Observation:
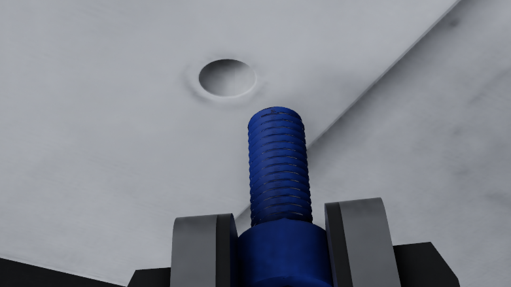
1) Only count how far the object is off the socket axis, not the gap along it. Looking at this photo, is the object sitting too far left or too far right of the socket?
It's sitting too far right.
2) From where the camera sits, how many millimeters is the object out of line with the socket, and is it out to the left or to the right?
7.3 mm, to the right
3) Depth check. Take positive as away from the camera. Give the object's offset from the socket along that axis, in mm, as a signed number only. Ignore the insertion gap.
-4.9
